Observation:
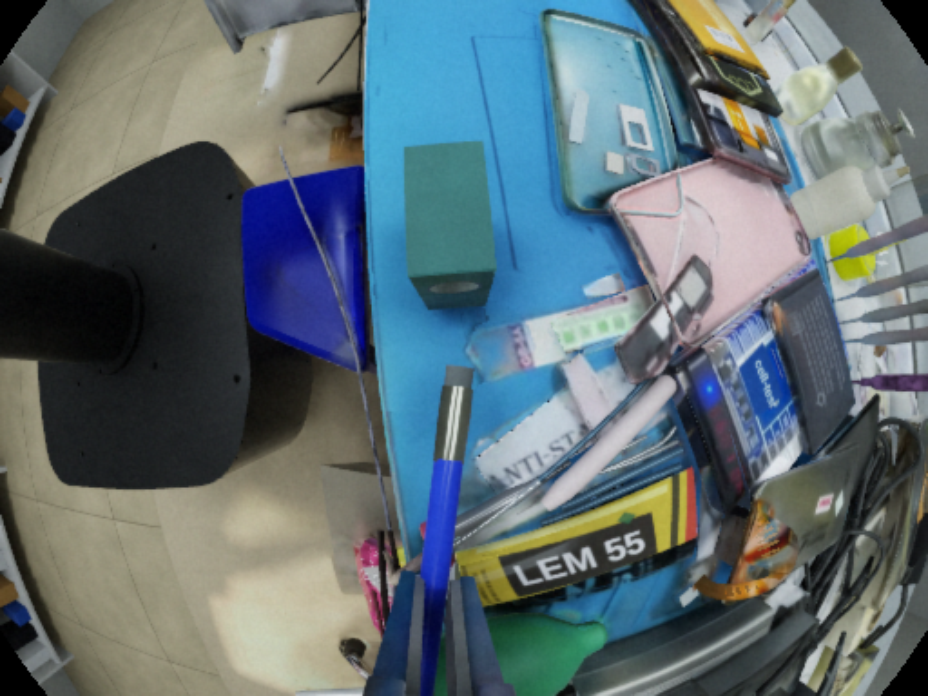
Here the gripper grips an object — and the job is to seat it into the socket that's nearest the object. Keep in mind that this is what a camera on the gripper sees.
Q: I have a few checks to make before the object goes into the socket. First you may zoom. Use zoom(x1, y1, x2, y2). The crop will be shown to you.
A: zoom(310, 200, 570, 460)
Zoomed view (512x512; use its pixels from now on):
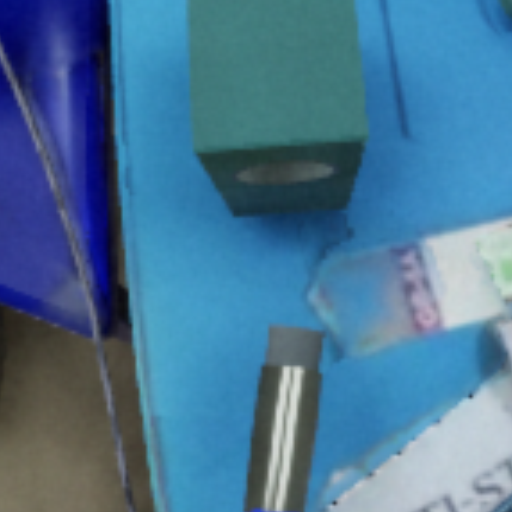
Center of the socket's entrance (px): [285, 173]
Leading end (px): [297, 329]
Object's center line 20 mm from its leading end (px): [280, 462]
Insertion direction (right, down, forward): [-0.07, -1.00, 0.06]
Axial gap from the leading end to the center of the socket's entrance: 24.8 mm
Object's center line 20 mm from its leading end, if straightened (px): [307, 461]
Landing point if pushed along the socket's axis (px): [285, 167]
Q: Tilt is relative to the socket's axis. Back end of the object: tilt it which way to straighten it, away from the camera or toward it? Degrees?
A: Away from the camera, 7°
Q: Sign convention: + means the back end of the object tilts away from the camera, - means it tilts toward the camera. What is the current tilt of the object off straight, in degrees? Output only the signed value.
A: -7
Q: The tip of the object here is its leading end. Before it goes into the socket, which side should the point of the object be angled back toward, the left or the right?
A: It should be angled back toward the left.
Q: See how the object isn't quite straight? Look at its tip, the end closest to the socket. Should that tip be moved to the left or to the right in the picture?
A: Left
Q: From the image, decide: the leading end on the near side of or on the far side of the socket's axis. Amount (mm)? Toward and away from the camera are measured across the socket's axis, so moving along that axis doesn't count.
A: Unclear from this view: probably between 12.0 mm to the near side and 1.0 mm to the near side. A closer look or another angle would help.
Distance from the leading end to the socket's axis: 4.2 mm
